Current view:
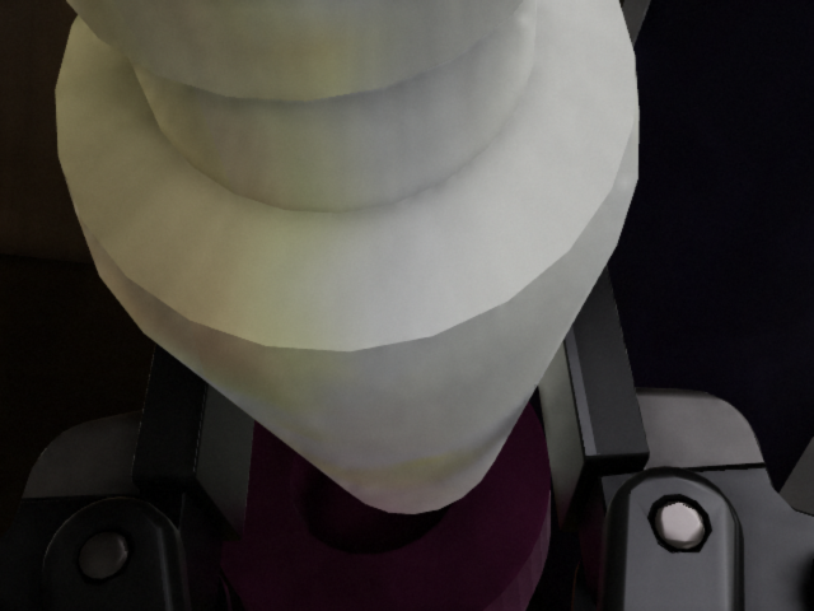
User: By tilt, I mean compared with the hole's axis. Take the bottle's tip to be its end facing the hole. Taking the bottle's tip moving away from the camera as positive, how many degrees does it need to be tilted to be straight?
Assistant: -21.5°

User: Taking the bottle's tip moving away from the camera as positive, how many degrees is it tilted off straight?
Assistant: 21.5°

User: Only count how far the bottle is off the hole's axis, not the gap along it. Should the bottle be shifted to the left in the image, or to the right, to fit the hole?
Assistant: It should be shifted to the left.

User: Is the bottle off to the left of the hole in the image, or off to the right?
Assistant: It's off to the right.

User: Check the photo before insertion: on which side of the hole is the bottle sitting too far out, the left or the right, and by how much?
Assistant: The right, 11.5 mm
